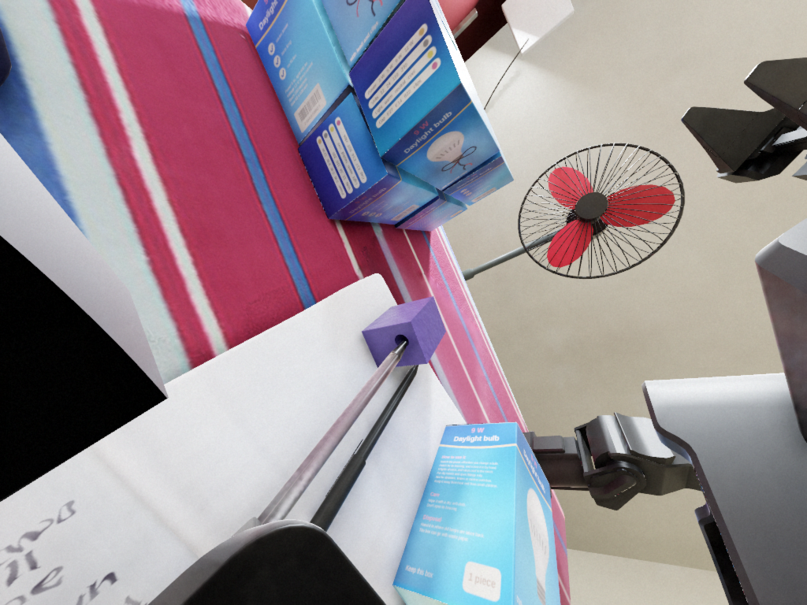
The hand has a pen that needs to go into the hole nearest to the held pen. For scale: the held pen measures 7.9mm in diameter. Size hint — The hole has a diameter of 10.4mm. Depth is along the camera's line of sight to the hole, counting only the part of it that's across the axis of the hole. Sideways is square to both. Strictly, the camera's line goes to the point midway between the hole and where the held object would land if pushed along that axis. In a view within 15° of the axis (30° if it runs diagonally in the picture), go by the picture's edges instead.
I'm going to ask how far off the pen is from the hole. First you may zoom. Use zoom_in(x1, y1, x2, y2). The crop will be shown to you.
zoom_in(350, 320, 450, 420)
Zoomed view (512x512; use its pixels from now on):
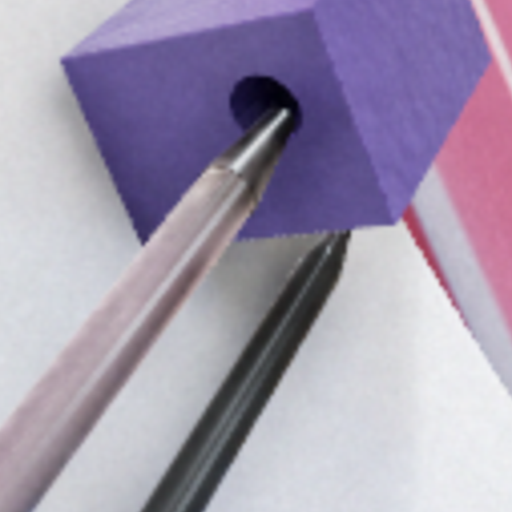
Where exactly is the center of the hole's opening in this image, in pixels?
(265,110)
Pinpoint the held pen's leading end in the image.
(285,116)
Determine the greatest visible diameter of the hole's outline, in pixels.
79
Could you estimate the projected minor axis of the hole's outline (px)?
61
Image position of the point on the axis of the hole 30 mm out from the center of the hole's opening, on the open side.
(155,239)
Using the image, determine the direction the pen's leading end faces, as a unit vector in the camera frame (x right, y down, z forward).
[0.42, -0.41, 0.81]
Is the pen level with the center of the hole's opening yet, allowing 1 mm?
Yes
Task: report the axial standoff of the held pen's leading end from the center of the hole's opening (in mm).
0.8
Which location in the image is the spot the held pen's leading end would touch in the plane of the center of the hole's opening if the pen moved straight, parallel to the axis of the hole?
(287,113)
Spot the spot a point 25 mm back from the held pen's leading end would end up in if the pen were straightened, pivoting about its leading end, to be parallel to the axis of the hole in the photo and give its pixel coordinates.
(198,224)
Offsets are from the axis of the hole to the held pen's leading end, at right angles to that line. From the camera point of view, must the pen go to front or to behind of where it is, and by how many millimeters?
To behind, 2.0 mm
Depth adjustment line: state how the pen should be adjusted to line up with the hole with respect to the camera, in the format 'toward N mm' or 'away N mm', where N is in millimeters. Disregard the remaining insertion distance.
away 2.0 mm
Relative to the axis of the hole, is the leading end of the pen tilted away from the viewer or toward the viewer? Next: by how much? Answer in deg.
4° toward
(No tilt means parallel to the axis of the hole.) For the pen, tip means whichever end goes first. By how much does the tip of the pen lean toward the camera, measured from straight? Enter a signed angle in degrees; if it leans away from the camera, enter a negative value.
4°
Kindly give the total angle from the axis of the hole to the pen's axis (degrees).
4
